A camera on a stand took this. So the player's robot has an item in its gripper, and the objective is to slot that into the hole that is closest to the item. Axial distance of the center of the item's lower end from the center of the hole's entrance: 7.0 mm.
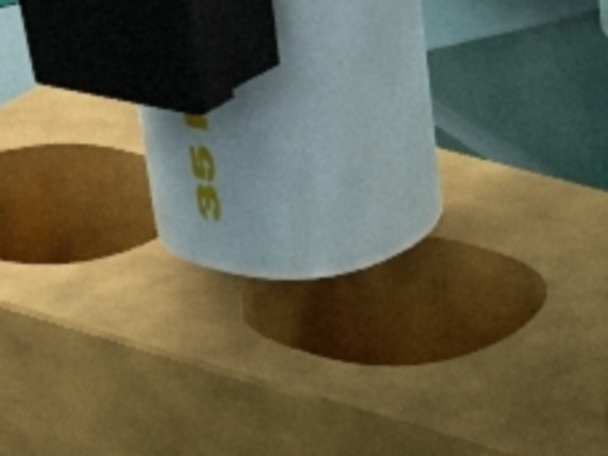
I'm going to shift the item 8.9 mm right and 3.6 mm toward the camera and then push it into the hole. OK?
Not yet. Tilt the item's top 2° right and 2° toward the camera, pivoting on its bottom. Then make that move, and guide it straight in.
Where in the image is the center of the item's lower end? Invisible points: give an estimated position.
(297, 228)
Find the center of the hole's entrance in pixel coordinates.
(390, 297)
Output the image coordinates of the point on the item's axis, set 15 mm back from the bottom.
(279, 93)
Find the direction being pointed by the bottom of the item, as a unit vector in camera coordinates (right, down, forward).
[0.14, 0.92, 0.37]
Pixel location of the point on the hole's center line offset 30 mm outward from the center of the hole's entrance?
(367, 29)
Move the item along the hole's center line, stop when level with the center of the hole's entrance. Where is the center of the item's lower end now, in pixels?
(303, 289)
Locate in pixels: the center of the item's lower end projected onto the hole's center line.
(385, 235)
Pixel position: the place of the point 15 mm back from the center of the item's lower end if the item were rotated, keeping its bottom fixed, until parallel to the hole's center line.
(285, 95)
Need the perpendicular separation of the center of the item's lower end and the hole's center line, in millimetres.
9.6 mm
